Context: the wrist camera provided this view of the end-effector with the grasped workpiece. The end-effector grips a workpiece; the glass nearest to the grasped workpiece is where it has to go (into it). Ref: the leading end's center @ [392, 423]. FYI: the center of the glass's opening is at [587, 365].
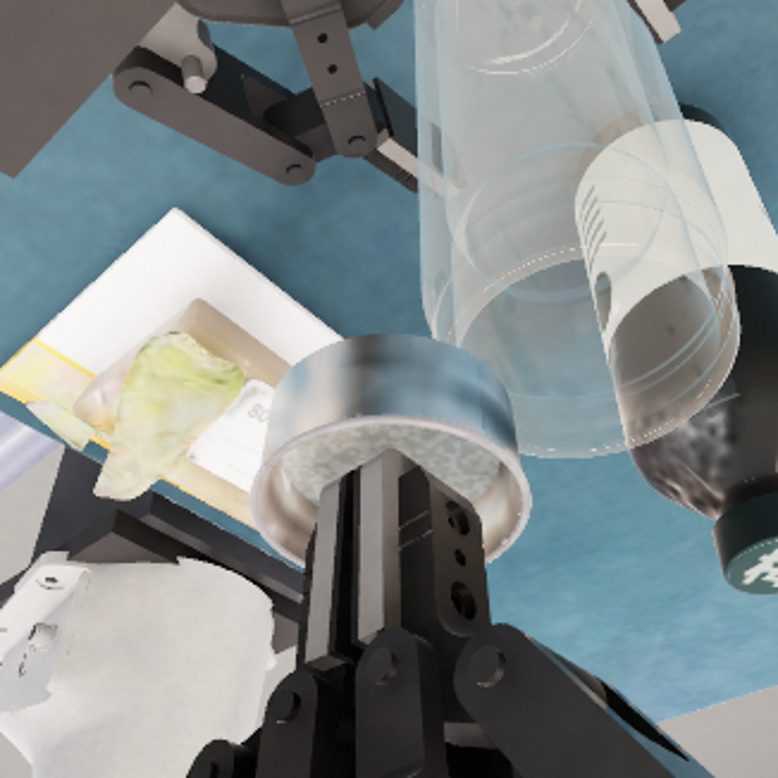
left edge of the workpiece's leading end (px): [274, 435]
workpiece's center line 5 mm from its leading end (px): [392, 442]
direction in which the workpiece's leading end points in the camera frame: [-0.03, -0.79, 0.61]
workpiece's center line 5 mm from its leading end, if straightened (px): [392, 442]
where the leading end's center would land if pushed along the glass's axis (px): [392, 376]
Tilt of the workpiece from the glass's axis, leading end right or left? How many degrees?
0.4 degrees right
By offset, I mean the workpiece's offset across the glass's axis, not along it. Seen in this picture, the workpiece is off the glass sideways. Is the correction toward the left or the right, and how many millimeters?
Toward the right, 40.1 mm
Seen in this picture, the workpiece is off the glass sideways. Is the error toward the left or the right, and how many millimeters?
Toward the left, 40.1 mm
